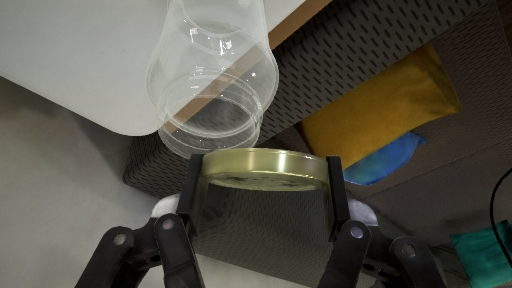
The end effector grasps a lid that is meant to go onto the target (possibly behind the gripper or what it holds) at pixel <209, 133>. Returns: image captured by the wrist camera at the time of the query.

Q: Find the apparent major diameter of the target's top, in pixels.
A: 104 px

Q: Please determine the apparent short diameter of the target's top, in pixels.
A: 69 px

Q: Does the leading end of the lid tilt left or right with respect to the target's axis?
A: right

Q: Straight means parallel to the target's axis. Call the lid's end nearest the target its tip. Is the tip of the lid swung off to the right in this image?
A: Yes.

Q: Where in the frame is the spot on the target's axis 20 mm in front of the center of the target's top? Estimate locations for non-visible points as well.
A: (207, 160)

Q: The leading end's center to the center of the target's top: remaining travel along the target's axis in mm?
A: 23 mm

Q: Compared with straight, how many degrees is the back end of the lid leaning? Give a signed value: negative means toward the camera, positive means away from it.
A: +25°

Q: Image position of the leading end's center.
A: (265, 163)

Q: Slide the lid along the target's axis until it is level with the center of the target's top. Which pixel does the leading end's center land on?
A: (262, 131)

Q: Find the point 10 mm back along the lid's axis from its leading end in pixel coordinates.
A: (264, 182)

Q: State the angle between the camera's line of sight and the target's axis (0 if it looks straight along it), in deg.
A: 48 degrees

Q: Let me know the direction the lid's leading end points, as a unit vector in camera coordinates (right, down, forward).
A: [0.06, -0.96, 0.26]

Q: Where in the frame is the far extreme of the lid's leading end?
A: (262, 173)
